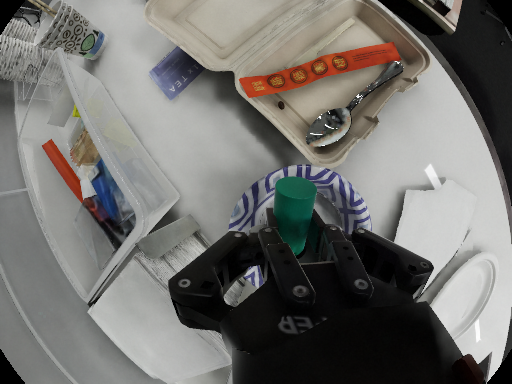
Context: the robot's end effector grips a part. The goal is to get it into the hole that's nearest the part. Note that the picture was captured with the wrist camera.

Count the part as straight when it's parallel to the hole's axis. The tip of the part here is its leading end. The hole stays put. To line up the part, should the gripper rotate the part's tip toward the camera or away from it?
Rotate the tip 10° toward the camera.

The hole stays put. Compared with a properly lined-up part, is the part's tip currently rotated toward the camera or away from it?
The tip is rotated 10° away from the camera.

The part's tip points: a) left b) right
a
